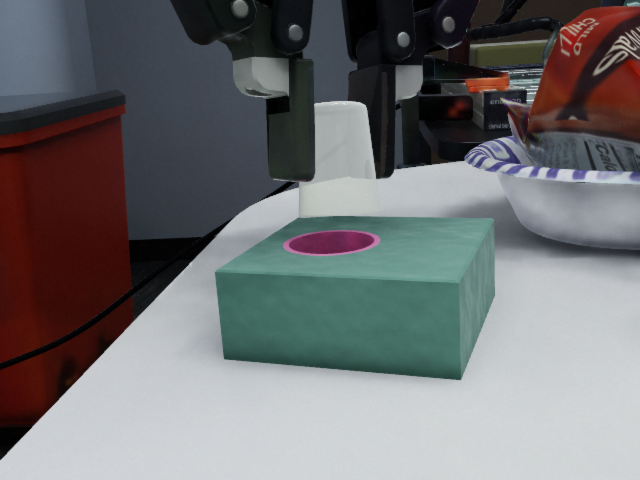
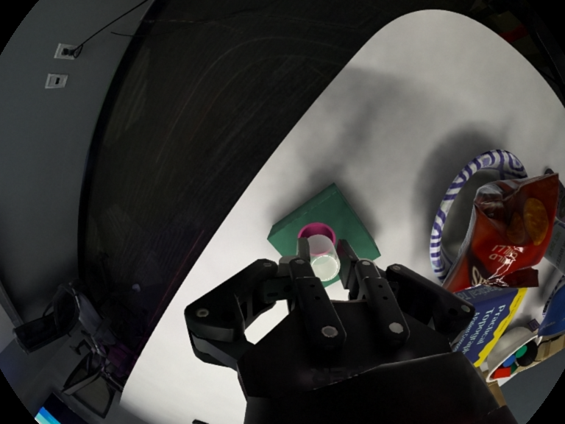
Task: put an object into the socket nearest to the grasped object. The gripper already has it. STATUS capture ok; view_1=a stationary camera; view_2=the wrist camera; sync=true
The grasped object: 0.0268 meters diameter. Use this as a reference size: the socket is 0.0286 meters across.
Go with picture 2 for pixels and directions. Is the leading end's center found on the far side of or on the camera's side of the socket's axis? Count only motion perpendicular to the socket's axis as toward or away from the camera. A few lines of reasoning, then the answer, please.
Picture 2: leading end at (317, 250), socket at (316, 240)
Picture 1: leading end at (339, 215), socket at (331, 242)
Let g be the gap along the axis, d the offset away from picture 2's camera, and s the offset to the right in picture 2
s ≈ 1.0 mm
In picture 2 it looks 8.2 mm out along the axis: 0.47 g + 0.88 d = 8.2
In picture 1 it looks 8.5 mm out along the axis: 0.97 g - 0.21 d + 0.15 s = 8.5
Solving: g = 9.5 mm, d = 4.2 mm
=> far side
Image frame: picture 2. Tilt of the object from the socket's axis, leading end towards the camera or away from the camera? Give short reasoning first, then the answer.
If it were straight, the object would be seen about 31° from end-on
It's seen about 21° from end-on
Its tail end leans 31 - 21 = 10° towards the camera, so its leading end points away from the camera
=> away
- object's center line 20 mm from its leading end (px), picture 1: (336, 154)
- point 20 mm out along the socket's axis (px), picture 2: (316, 252)
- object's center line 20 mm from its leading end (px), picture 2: (321, 259)
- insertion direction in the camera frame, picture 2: [0.14, -0.36, 0.92]
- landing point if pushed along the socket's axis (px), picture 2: (317, 244)
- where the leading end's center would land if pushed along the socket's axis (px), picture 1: (341, 243)
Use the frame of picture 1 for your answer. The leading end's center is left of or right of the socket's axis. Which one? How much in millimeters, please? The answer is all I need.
3.2 mm right
